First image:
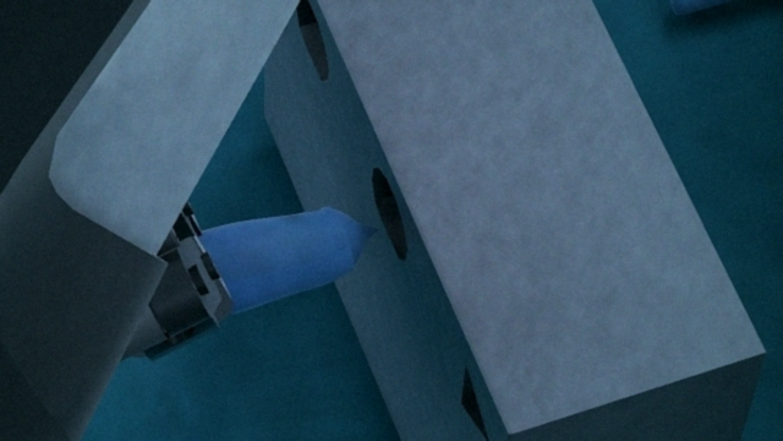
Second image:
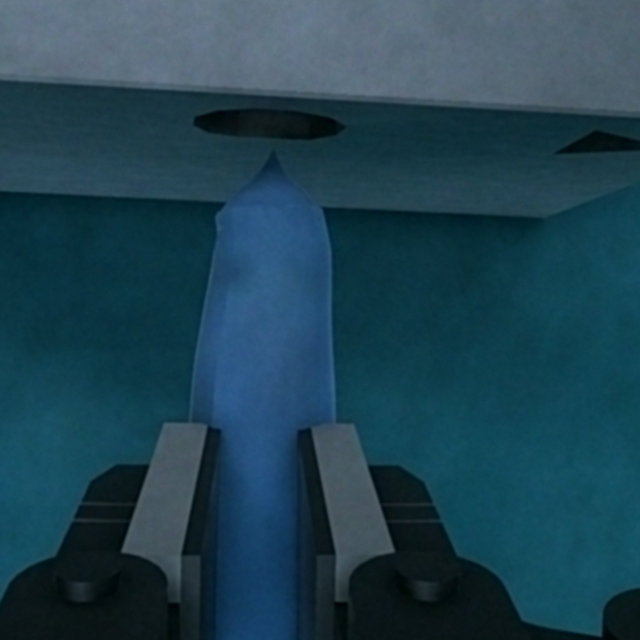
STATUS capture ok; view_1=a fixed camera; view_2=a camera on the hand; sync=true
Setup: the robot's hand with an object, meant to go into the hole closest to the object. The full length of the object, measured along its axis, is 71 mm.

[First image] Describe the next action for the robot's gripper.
Tilt the object's rear end 2° away from the camera, pivoting on its leading end. Move the object 2.1 mm up in the image and 2.0 mm toward the camera. Then guide it straight in.
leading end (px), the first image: (379, 228)
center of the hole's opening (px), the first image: (389, 214)
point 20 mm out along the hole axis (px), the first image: (291, 244)
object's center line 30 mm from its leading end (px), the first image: (231, 268)
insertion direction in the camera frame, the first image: [0.94, -0.28, 0.21]
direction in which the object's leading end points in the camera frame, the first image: [0.93, -0.25, 0.25]
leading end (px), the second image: (273, 148)
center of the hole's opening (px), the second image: (269, 126)
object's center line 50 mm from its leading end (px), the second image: (255, 569)
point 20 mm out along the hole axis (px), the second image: (262, 287)
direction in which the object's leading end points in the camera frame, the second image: [0.04, -0.97, 0.25]
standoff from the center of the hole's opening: 2.2 mm
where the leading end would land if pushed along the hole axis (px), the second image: (274, 130)
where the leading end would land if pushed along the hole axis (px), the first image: (390, 225)
